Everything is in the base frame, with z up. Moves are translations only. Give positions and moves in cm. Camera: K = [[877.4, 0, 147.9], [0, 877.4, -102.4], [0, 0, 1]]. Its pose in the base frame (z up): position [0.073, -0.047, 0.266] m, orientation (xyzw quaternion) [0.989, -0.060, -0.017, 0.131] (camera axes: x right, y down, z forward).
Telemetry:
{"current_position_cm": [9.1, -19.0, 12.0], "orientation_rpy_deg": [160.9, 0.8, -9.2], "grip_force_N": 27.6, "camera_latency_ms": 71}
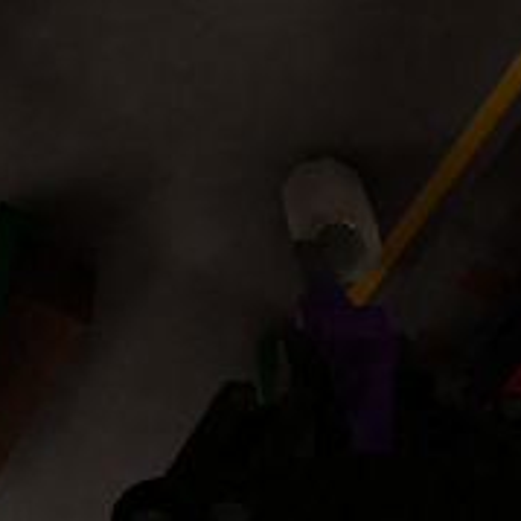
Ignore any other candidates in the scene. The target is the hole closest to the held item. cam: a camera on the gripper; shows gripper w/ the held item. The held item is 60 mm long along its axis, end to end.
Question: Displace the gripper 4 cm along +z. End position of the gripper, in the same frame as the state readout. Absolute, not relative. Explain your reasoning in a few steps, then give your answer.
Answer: Now at [9.1, -19.0, 12.0]
Move by [0.0, 0.0, 4.0]
x: 9.1 + 0.0 = 9.1
y: -19.0 + 0.0 = -19.0
z: 12.0 + 4.0 = 16.0
So: [9.1, -19.0, 16.0]
